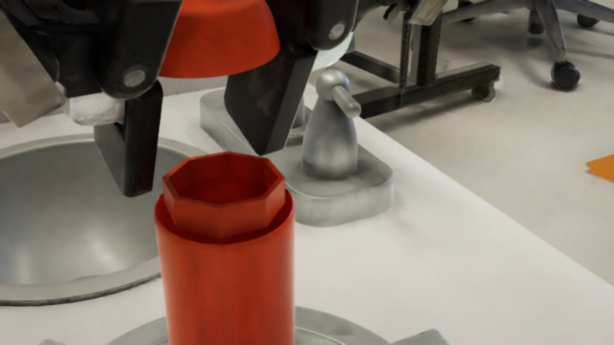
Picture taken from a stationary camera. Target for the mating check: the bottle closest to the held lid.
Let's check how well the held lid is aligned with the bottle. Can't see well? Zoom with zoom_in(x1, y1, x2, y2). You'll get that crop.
zoom_in(20, 0, 340, 320)
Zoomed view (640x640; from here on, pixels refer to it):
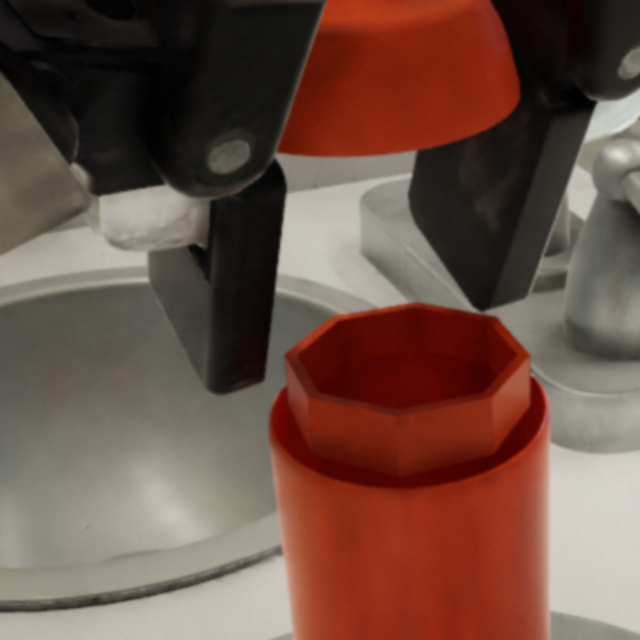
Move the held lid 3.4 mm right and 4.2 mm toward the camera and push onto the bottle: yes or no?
Yes. It's already straight, so go ahead.
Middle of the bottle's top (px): (406, 355)
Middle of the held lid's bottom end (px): (364, 102)
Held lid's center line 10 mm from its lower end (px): (357, 15)
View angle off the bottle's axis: 62°
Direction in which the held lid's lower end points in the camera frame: [0.01, 0.88, 0.48]
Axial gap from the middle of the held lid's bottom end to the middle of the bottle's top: 30.5 mm
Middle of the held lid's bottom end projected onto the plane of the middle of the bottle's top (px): (377, 340)
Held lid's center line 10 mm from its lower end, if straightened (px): (359, 14)
